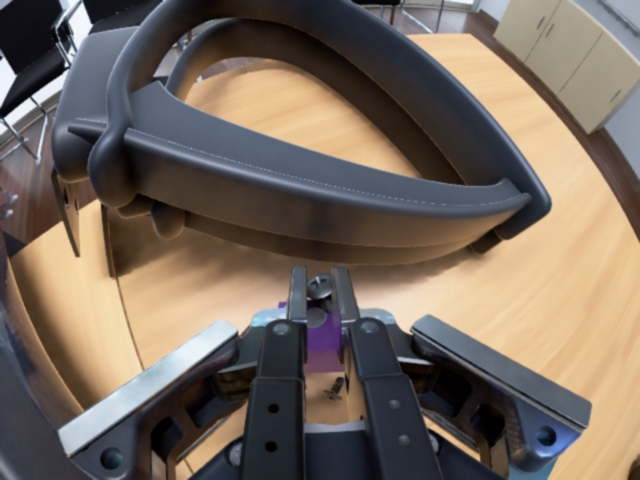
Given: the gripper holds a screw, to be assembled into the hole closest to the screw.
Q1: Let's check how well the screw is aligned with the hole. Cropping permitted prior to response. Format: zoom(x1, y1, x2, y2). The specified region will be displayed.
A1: zoom(280, 260, 380, 360)
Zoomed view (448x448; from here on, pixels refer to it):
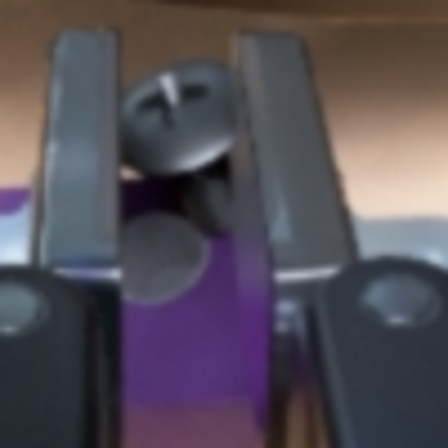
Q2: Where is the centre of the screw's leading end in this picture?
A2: (221, 218)
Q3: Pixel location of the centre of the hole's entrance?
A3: (154, 255)
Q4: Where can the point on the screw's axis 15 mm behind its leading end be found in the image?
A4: (181, 122)
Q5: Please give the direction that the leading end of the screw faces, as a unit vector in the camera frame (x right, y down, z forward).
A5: [0.28, 0.78, 0.57]
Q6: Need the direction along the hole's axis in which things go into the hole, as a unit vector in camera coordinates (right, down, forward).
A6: [0.23, 0.72, 0.65]
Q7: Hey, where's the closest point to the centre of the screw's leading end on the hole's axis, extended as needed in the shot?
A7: (149, 245)
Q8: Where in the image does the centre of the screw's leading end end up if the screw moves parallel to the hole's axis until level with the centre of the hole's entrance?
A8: (225, 229)
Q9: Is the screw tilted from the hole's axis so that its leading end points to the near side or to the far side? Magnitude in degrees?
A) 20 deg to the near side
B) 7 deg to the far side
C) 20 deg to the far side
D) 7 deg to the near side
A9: D
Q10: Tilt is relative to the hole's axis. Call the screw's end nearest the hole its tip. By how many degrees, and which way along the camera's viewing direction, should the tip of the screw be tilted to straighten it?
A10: 7° away from the camera
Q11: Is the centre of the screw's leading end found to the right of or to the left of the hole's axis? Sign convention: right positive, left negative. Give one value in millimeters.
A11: 7.9
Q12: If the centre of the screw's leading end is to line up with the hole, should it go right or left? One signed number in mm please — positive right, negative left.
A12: -7.9
